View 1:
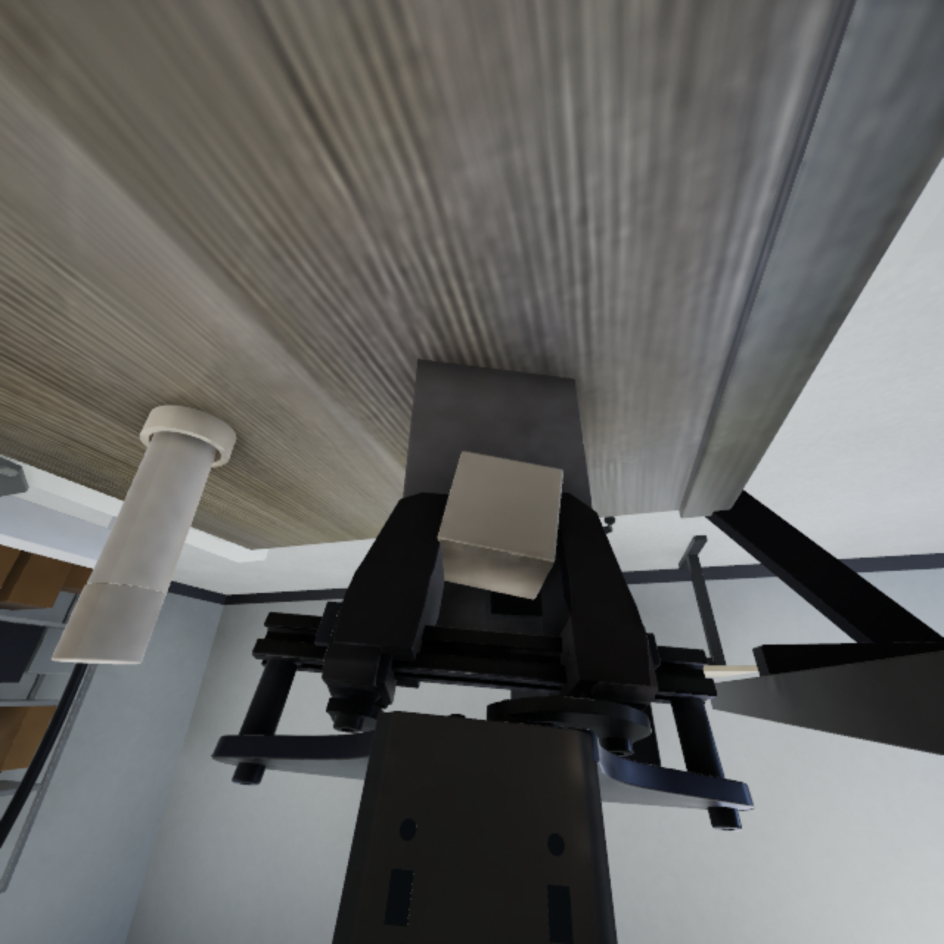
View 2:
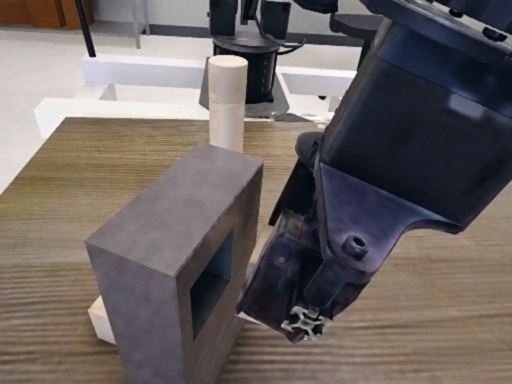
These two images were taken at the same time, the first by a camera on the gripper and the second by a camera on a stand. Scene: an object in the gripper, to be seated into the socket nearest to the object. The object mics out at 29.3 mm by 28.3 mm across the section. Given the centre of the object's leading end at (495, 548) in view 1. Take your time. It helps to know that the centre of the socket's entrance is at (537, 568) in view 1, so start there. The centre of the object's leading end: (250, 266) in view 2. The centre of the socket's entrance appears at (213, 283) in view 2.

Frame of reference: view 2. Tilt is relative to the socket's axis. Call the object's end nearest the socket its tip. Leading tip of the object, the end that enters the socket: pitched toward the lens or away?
Toward the lens
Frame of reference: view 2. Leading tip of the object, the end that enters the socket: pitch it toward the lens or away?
Away
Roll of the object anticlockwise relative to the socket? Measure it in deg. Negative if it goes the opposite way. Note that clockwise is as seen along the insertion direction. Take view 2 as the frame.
-11
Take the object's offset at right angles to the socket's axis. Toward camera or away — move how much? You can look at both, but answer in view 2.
13 mm toward the camera.
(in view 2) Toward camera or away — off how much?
13 mm away from the camera.
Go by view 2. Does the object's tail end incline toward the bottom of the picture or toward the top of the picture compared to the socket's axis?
Up
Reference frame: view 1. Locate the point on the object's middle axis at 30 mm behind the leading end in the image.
(505, 501)
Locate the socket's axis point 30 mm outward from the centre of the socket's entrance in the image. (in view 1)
(569, 539)
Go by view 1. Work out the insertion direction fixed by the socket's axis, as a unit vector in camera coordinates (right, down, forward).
[-0.16, 0.47, 0.87]
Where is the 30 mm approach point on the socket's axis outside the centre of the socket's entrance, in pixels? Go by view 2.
(287, 312)
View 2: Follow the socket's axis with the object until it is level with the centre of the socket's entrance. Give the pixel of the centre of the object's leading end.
(231, 260)
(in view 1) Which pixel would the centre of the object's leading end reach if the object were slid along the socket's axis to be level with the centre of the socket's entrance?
(489, 555)
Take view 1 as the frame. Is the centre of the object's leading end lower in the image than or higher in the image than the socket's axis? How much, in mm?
Higher, 3 mm
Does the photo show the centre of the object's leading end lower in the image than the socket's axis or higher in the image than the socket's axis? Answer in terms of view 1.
Higher
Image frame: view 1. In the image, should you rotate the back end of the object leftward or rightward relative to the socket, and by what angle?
Rightward, 7°
